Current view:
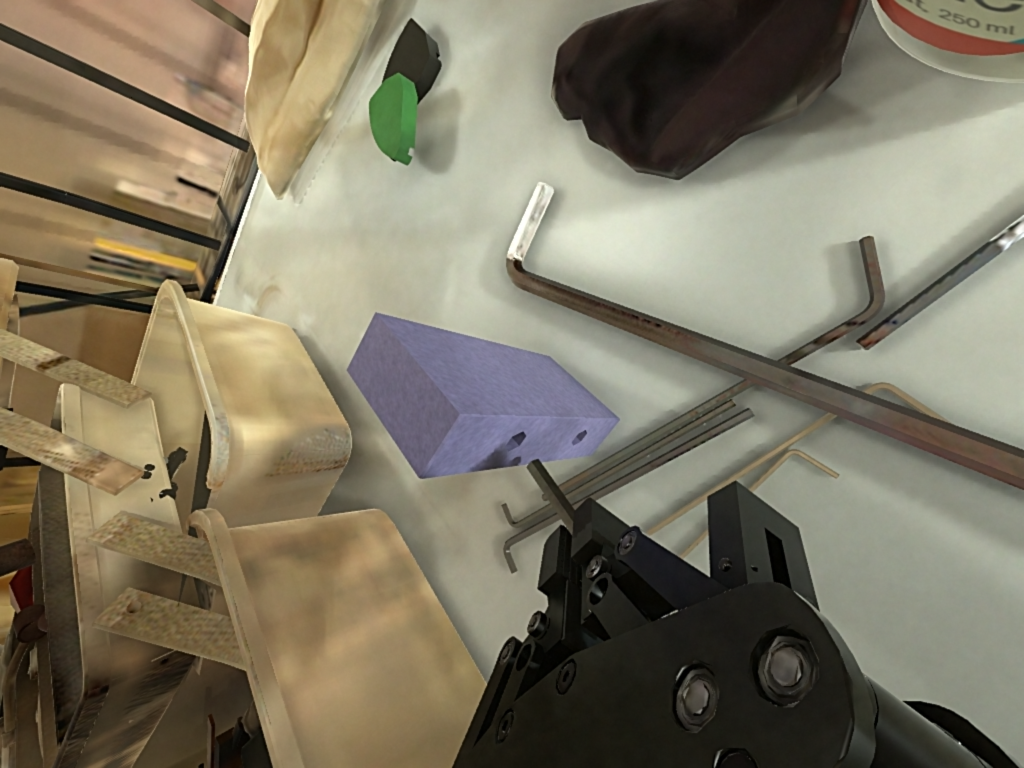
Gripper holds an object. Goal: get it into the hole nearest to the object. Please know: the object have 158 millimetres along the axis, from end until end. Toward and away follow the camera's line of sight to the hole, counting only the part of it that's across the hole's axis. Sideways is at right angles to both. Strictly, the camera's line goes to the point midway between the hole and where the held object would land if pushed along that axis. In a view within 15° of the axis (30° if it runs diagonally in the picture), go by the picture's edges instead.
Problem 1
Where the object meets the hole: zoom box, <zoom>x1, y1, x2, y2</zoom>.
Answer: <zoom>480, 390, 640, 550</zoom>
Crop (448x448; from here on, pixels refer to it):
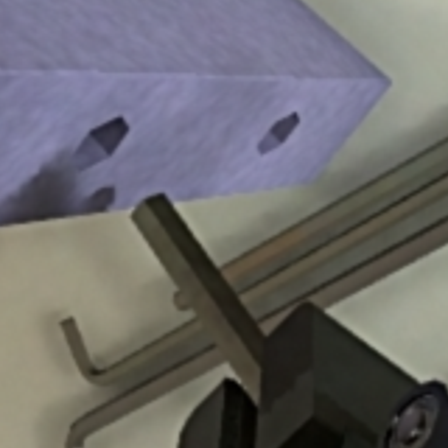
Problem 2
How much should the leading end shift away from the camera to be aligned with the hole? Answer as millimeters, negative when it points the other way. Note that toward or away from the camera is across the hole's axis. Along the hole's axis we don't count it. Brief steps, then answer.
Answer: Leading end at [147, 206], hole at [100, 144]
Gap along the axis ≈ 6.4 mm
Pushed straight in, it lands at [111, 164]
Its miss has a component of 22.5 px away from the camera
Scale that way ≈ 3.77 px/mm
Offset = 22.5 / 3.77 = 6.0 mm
=> -6.0
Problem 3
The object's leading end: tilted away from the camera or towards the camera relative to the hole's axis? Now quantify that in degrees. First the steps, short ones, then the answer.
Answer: If it were straight, the object would be seen about 69° from end-on
It's seen about 66° from end-on
Its tail end leans 69 - 66 = 3° towards the camera, so its leading end points away from the camera
=> 3° away
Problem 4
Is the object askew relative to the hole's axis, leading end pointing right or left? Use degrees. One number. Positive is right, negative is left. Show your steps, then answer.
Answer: Leading end at [147, 206]
10 mm back along its center line: [199, 280]
If it were straight, that would be at [208, 275]
The difference has a component of 10.6 px left
At about 9.76 px/mm, that's 10.6 / 9.76 = 1.1 mm
Its tail end leans asin(1.1 / 10) = 6° that way, so its leading end points right
=> +6
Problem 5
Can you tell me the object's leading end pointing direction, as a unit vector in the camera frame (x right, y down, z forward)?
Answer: [-0.50, -0.65, 0.57]
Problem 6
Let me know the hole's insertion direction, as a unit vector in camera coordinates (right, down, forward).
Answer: [-0.60, -0.61, 0.51]
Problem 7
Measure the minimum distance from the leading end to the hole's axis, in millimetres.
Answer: 6.0
